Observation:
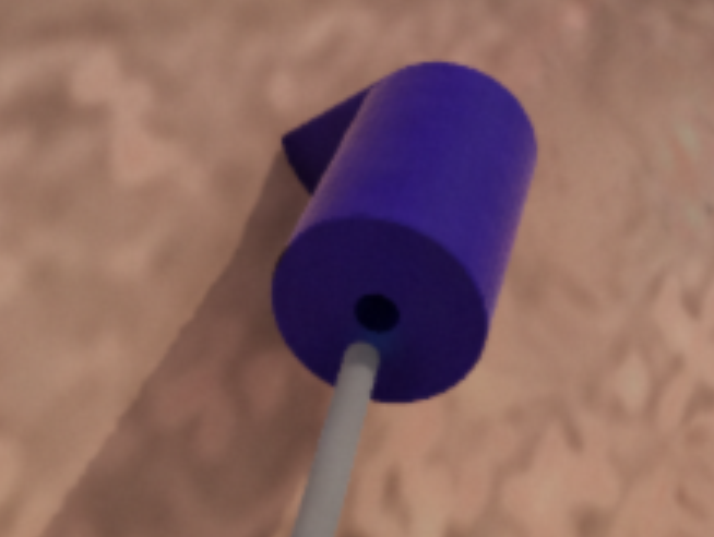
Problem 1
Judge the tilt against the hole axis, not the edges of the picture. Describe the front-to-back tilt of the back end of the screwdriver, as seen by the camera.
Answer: Leaning toward the camera
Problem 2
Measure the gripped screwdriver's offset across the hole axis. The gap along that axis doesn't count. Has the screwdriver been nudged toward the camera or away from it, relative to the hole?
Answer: Away from it
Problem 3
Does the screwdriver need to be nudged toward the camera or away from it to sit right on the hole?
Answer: Toward it
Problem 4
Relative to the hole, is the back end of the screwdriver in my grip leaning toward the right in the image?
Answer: Yes
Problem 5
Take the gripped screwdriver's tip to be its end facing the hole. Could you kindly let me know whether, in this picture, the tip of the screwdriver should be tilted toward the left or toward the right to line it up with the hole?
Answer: The tip should be tilted toward the right.
